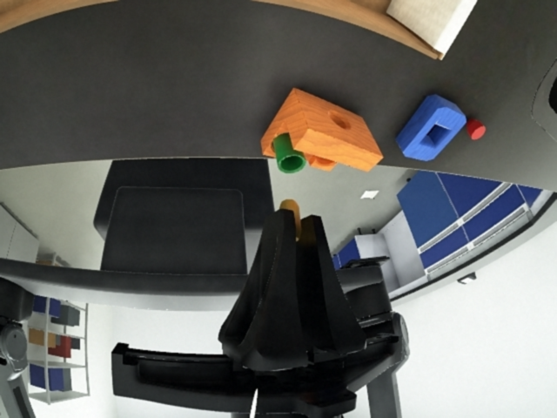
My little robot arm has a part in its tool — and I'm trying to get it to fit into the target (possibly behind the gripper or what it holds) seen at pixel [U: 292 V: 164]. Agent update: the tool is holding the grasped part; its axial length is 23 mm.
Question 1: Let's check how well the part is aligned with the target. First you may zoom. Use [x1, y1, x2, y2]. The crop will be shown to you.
[230, 150, 330, 250]
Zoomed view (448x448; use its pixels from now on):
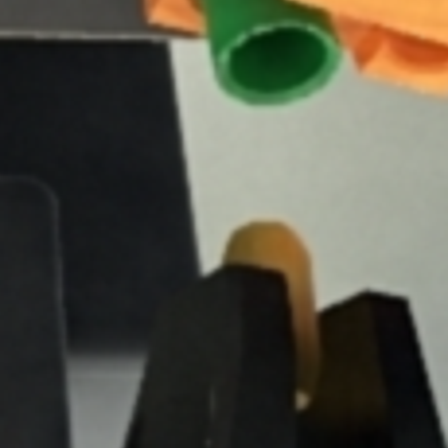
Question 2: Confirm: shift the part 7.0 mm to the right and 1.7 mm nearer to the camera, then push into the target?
Not yet. Swing the part's rear end 6 deg to the right, pivoting on its leading end. Then make that move, and push it straight in.
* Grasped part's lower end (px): (262, 236)
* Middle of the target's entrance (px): (279, 66)
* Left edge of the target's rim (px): (225, 78)
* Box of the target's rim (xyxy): [224, 29, 332, 101]
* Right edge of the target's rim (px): (333, 55)
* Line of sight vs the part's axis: 60 deg
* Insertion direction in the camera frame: [-0.15, -0.85, 0.50]
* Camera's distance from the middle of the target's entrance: 15.7 cm
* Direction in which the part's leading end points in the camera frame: [-0.05, -0.88, 0.48]
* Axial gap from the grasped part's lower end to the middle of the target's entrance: 25.4 mm
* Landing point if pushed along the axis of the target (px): (231, 84)
